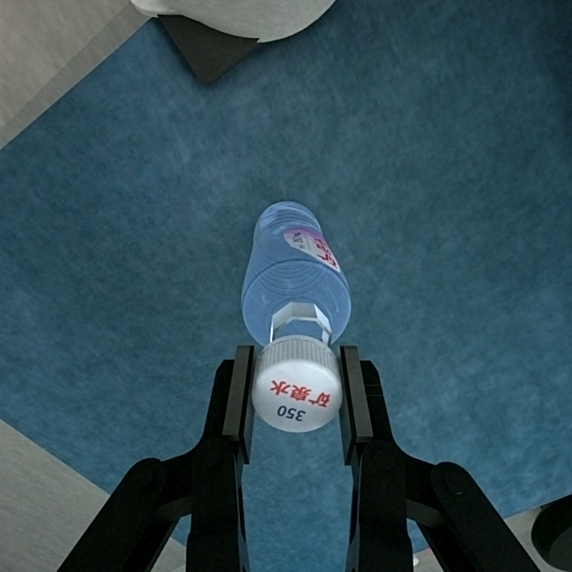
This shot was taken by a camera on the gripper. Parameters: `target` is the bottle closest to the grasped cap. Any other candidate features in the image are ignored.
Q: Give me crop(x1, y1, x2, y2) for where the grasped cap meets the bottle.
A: crop(220, 290, 370, 440)
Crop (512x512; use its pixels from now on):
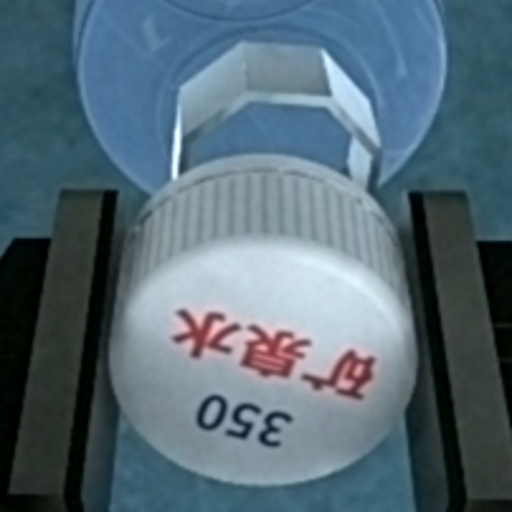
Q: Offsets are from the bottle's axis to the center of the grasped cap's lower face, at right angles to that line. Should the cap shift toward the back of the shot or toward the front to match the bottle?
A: Toward the front
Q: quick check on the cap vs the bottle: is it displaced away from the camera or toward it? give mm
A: away from the camera, 3.1 mm
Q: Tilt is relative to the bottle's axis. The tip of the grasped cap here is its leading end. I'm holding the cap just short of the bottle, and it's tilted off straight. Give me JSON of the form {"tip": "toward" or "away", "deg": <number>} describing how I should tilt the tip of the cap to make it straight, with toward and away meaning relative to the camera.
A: {"tip": "toward", "deg": 2}
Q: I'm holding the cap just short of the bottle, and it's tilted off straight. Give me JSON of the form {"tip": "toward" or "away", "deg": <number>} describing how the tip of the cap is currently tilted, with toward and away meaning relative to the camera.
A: {"tip": "away", "deg": 2}
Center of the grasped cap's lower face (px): (261, 274)
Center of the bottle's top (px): (277, 182)
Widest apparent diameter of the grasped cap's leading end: 282 px
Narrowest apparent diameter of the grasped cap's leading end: 232 px
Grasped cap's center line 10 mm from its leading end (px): (262, 330)
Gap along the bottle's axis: 13.9 mm
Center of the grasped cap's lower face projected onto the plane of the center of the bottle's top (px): (255, 205)
